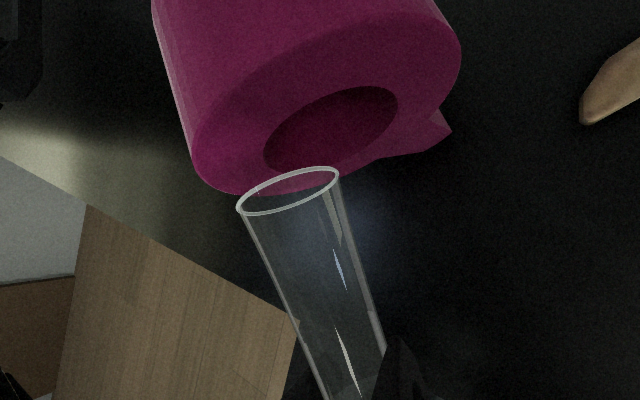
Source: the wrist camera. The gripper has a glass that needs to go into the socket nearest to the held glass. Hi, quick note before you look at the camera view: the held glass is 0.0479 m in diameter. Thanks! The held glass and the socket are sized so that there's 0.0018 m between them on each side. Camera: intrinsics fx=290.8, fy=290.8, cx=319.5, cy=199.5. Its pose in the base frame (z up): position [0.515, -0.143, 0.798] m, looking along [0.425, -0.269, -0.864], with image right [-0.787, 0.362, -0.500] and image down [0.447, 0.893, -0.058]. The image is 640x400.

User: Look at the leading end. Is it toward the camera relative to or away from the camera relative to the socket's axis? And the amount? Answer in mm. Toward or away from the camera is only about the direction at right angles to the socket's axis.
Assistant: Away, 26.0 mm

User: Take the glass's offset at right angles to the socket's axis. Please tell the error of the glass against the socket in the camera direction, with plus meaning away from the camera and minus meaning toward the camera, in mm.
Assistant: +26.0 mm

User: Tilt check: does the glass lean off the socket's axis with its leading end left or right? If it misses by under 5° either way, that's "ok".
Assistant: ok

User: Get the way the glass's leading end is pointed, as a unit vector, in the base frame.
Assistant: [-0.03, -1.00, 0.04]

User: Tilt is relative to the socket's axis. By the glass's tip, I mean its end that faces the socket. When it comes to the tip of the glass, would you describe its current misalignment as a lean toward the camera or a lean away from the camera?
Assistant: Toward
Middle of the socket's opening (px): (331, 137)
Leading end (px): (288, 191)
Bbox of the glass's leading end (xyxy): [235, 165, 338, 213]
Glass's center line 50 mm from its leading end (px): (329, 301)
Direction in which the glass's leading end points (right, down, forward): [-0.36, -0.91, 0.23]
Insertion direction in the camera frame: [-0.36, -0.89, 0.27]
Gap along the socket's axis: 3.9 mm
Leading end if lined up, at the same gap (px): (335, 146)
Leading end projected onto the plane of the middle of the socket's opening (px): (285, 184)
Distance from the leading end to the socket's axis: 35.5 mm
